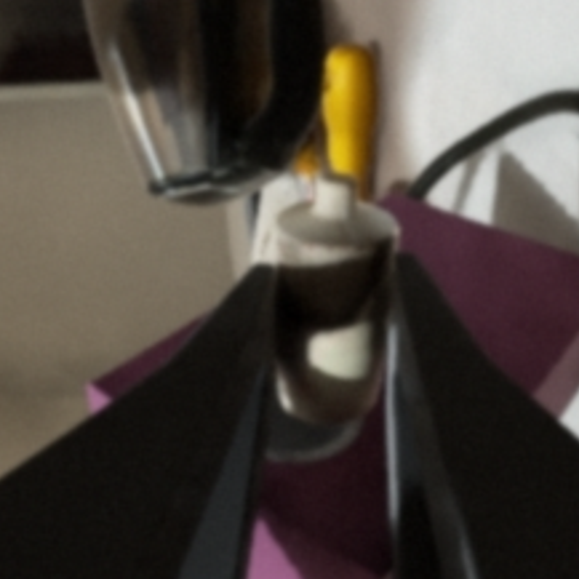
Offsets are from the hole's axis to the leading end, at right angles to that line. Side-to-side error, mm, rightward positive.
5.6 mm
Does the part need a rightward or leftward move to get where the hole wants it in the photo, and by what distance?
Leftward, 5.6 mm
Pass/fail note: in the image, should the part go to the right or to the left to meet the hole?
To the left
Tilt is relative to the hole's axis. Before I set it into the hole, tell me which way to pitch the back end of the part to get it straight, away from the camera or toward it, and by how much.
Toward the camera by 7°
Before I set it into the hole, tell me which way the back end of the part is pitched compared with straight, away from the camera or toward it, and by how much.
Away from the camera by 7°
